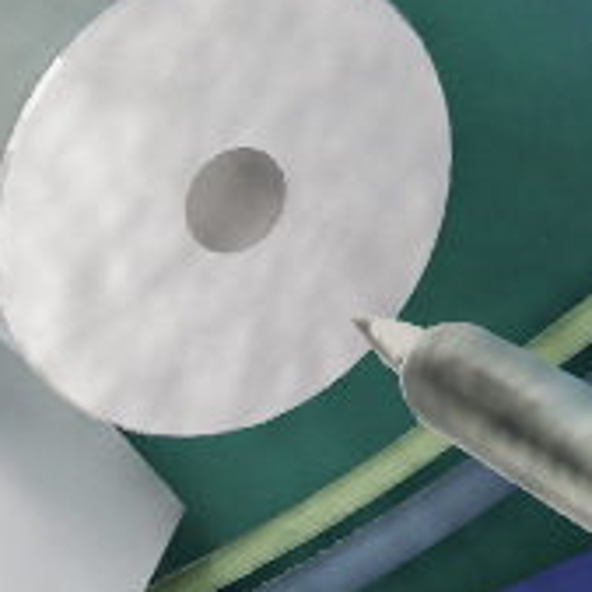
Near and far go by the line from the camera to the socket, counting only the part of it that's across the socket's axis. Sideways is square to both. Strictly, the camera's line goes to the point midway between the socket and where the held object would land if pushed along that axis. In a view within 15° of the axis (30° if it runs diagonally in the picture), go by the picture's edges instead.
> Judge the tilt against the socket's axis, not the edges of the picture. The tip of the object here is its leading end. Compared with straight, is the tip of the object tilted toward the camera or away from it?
The tip is tilted 7° away from the camera.

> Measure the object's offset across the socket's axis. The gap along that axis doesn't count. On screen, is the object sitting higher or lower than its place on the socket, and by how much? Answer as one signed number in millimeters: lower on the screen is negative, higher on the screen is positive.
-2.0 mm

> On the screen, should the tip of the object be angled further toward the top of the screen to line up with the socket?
Yes

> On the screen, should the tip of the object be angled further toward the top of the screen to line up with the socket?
Yes
